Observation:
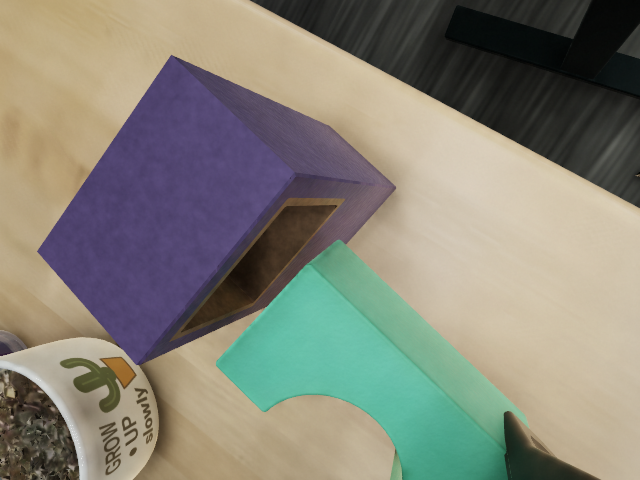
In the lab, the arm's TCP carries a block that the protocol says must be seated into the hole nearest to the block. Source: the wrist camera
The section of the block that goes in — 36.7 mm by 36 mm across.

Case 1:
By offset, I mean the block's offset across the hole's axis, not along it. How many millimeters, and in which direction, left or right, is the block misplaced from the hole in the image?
3 mm, left
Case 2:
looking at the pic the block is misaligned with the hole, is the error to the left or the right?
to the left
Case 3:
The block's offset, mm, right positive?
-3 mm
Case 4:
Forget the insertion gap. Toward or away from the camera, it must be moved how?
Toward the camera
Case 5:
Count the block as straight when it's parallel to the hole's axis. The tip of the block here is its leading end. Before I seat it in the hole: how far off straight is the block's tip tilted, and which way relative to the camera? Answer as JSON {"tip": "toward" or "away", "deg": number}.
{"tip": "toward", "deg": 7}
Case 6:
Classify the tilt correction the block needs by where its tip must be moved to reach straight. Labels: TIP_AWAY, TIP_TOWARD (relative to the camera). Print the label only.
TIP_AWAY
